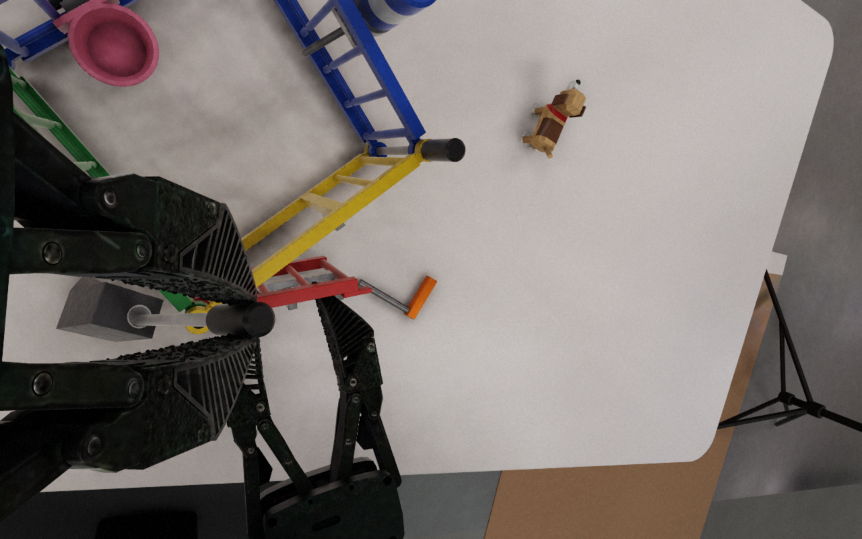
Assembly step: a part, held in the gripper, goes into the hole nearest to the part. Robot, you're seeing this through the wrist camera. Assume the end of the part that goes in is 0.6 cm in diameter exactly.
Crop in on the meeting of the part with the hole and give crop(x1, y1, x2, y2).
crop(110, 270, 210, 370)
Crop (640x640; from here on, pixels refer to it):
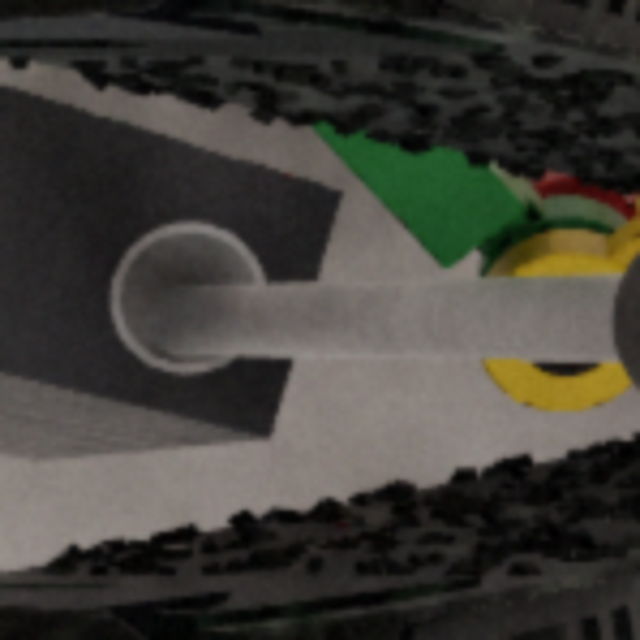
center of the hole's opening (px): (190, 297)
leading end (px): (164, 320)
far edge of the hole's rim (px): (257, 288)
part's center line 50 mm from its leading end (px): (368, 319)
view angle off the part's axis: 16°
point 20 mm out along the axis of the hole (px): (306, 280)
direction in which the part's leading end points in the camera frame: [-0.73, 0.07, 0.68]
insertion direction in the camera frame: [-0.83, 0.13, 0.55]

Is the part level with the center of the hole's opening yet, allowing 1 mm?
yes
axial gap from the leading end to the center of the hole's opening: 0.9 mm
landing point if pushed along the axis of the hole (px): (159, 321)

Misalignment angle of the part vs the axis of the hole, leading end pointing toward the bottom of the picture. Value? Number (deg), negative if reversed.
-2

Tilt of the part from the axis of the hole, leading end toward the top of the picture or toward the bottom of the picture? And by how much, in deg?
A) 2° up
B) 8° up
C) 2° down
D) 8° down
A

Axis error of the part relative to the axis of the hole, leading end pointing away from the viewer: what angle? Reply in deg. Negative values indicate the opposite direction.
10

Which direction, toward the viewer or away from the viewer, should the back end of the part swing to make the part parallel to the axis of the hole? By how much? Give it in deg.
away, 10°

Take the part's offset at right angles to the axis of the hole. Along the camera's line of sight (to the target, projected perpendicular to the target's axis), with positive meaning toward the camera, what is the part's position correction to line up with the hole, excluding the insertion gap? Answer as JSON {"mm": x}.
{"mm": -2.9}

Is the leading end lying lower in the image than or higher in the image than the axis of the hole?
lower

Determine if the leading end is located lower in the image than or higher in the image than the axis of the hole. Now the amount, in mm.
lower, 1.7 mm
